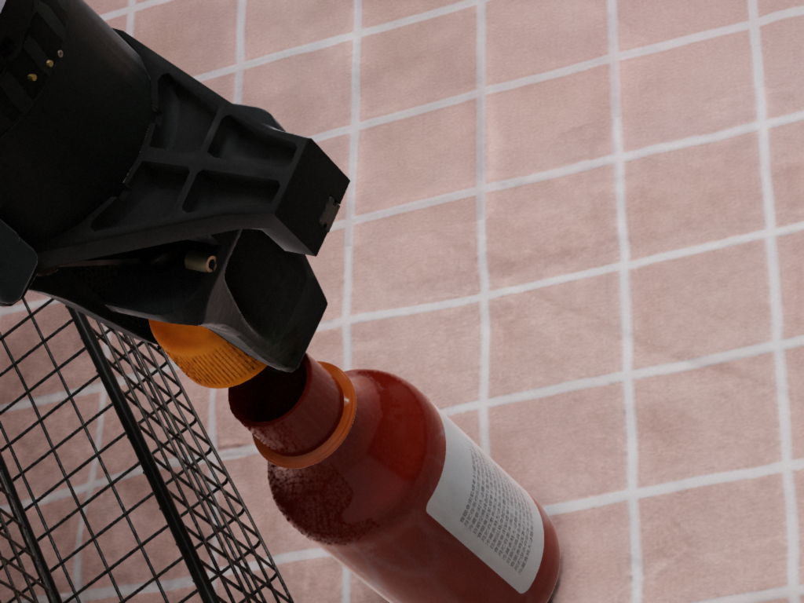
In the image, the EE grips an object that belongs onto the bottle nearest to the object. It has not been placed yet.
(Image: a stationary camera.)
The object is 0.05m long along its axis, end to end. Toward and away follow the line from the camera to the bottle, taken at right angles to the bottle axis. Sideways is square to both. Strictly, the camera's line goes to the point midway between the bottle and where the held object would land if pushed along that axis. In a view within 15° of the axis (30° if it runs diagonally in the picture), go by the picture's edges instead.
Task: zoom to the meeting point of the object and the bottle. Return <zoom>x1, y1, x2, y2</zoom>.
<zoom>130, 230, 430, 530</zoom>
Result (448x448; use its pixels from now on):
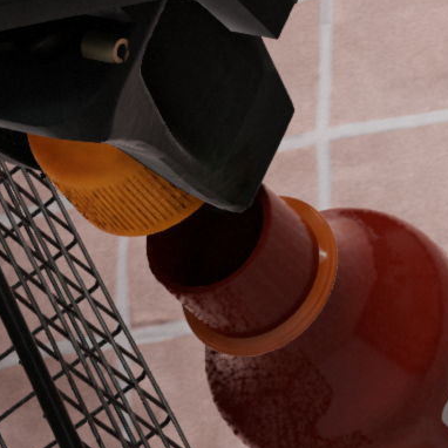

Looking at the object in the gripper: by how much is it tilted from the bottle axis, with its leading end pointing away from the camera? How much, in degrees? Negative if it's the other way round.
-1

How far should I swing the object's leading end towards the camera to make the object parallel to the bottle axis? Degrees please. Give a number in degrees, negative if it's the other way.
-1

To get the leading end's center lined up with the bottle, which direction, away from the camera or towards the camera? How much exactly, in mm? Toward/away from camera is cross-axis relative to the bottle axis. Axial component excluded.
Towards, 17 mm

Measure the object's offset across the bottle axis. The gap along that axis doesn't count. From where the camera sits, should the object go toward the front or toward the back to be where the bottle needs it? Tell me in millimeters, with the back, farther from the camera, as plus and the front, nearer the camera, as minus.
-17 mm

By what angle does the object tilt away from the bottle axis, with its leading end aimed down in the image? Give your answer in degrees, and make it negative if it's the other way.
1

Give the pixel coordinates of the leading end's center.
(154, 153)

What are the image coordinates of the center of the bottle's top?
(207, 229)

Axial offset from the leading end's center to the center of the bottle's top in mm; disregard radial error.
4 mm

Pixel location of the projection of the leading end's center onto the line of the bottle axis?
(196, 219)

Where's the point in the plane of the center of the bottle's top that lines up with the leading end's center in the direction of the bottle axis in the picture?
(165, 163)
